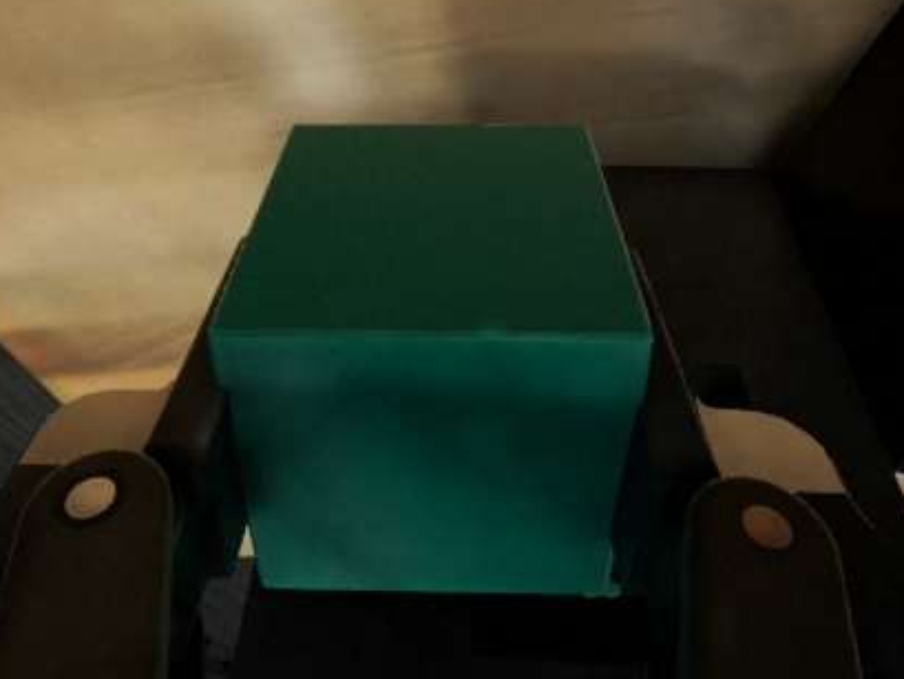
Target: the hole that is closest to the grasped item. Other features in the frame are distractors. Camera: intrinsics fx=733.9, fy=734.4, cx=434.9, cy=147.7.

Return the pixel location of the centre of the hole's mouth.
x=625, y=489

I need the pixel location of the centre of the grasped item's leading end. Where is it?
x=442, y=452

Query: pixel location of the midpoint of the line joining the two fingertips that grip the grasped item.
x=436, y=285

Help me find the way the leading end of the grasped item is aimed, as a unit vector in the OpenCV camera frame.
[0.02, 0.87, 0.49]

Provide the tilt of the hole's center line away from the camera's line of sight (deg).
27

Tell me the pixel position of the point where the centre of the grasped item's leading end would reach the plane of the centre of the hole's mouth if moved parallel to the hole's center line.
x=442, y=467

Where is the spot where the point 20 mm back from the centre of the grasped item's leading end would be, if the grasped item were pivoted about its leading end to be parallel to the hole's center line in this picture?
x=441, y=381

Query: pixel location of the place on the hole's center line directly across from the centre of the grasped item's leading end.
x=631, y=474

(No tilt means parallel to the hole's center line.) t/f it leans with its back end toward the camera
false

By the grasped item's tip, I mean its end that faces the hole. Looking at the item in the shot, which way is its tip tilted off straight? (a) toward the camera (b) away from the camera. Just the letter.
a

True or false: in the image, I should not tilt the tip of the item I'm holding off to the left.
False

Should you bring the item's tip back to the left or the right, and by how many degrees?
The left, 3°

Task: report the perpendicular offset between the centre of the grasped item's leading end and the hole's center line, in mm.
29
